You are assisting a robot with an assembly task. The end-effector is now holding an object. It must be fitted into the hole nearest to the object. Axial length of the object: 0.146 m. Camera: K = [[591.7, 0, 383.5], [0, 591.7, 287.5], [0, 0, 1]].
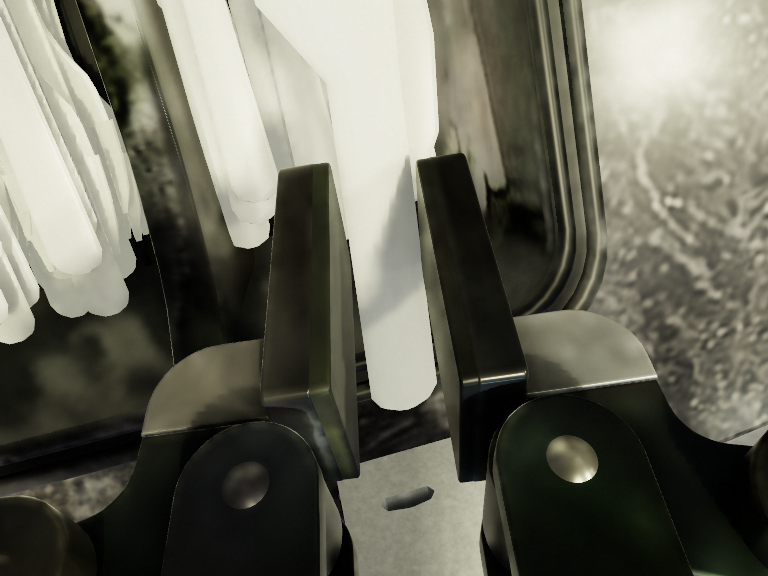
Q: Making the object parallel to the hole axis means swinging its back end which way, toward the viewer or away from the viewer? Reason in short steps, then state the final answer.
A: If it were straight, the object would be seen about 28° from end-on
It's seen about 35° from end-on
Its back end leans 35 - 28 = 7° away from the viewer, so its leading end points toward the viewer
Final answer: Toward
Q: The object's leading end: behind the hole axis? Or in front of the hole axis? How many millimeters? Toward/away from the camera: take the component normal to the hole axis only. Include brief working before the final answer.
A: Leading end at [407, 406], hole at [408, 499]
Gap along the axis ≈ 66.1 mm
Pushed straight in, it lands at [427, 513]
Its miss has a component of 17.6 px toward the viewer
Scale that way ≈ 3.5 px/mm
Offset = 17.6 / 3.5 = 5.0 mm
Final answer: 5.0 mm in front
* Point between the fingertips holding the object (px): [378, 209]
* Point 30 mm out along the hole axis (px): [398, 459]
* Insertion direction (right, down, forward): [0.12, 0.62, 0.78]
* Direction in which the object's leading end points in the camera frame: [0.13, 0.72, 0.68]
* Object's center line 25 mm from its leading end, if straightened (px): [394, 336]
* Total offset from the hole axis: 6.9 mm
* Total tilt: 8°
